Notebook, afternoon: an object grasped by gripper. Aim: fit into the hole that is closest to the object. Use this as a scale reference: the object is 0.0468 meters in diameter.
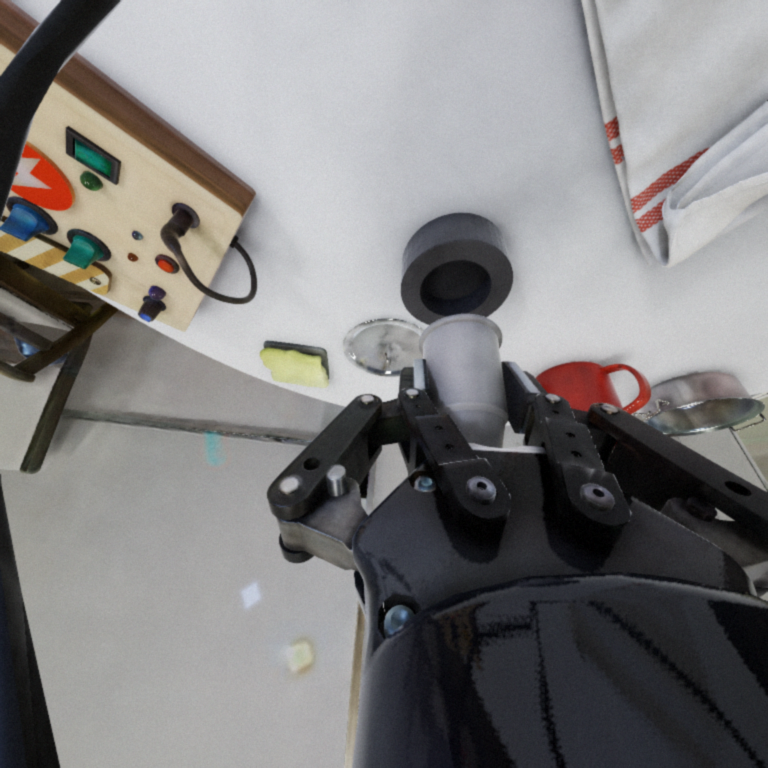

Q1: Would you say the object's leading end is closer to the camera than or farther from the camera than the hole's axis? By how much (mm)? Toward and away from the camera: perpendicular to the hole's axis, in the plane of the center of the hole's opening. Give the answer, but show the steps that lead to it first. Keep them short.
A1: Leading end at (458, 341), hole at (454, 291)
Gap along the axis ≈ 57.7 mm
Pushed straight in, it lands at (452, 276)
Its miss has a component of 14.8 px closer to the camera
Scale that way ≈ 1.14 px/mm
Offset = 14.8 / 1.14 = 13.0 mm
Final answer: 13.0 mm closer
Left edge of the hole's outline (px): (420, 296)
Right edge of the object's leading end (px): (501, 335)
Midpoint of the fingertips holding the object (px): (459, 374)
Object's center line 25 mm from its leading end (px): (462, 377)
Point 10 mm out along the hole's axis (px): (455, 300)
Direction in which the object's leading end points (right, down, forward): [0.07, -0.85, 0.52]
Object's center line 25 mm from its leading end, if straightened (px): (462, 376)
